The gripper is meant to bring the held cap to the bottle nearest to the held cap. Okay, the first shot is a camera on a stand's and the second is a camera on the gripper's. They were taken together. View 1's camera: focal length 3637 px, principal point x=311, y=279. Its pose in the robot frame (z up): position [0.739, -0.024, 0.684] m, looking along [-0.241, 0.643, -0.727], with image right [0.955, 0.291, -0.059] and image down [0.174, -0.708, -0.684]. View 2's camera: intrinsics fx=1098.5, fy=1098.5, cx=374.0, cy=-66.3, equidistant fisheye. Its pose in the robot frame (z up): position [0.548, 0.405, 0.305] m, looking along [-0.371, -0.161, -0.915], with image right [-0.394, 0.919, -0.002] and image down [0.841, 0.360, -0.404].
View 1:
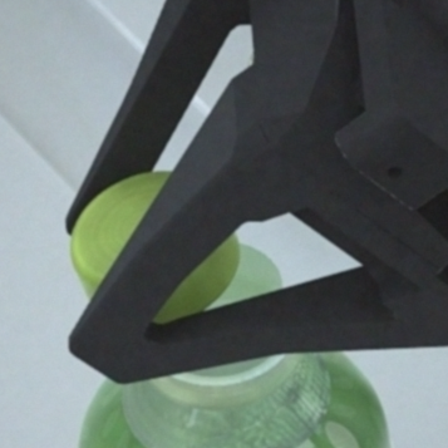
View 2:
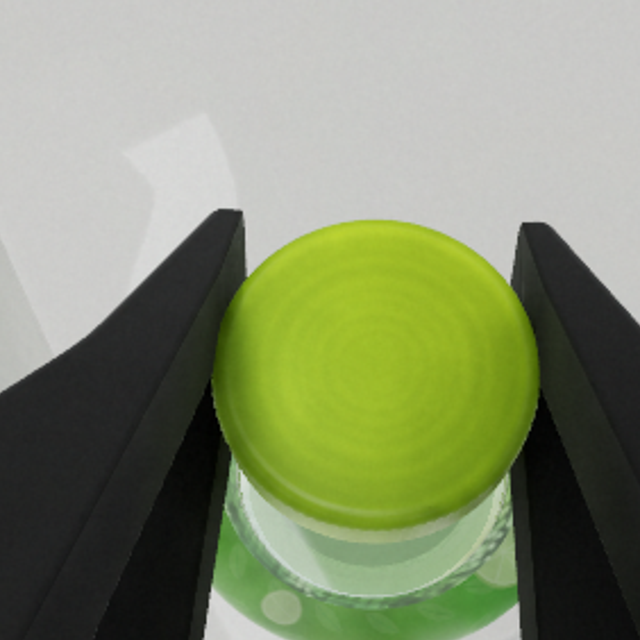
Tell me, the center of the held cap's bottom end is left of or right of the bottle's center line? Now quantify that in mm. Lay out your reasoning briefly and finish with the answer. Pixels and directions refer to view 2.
Leading end at x=374, y=393, bottle at x=371, y=478
Gap along the axis ≈ 7.1 mm
Pushed straight on, it lands at x=375, y=393
Its miss has a component of 3.2 px right
Scale that way ≈ 9.66 px/mm
Offset = 3.2 / 9.66 = 0.3 mm
=> right, 0.3 mm
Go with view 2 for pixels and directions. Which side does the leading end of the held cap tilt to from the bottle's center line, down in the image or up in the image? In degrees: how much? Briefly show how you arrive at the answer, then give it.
Leading end at x=374, y=393
10 mm back along its center line: x=376, y=370
If it were straight, that would be at x=374, y=394
The difference has a component of 23.7 px up in the image
At about 10.91 px/mm, that's 23.7 / 10.91 = 2.2 mm
Its rear end leans asin(2.2 / 10) = 13° that way, so its leading end points down in the image
=> down, 13 degrees
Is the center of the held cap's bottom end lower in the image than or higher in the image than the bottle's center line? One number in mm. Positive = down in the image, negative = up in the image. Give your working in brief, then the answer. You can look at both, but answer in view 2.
Leading end at x=374, y=393, bottle at x=371, y=478
Gap along the axis ≈ 7.1 mm
Pushed straight on, it lands at x=375, y=393
Its miss has a component of 85.1 px up in the image
Scale that way ≈ 9.32 px/mm
Offset = 85.1 / 9.32 = 9.1 mm
=> -9.1
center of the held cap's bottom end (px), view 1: x=162, y=268
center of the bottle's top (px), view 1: x=214, y=289
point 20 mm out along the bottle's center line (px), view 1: x=206, y=215
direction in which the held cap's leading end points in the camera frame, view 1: [0.27, 0.65, 0.71]
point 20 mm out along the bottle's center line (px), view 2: x=370, y=496
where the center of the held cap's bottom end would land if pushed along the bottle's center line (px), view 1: x=166, y=294
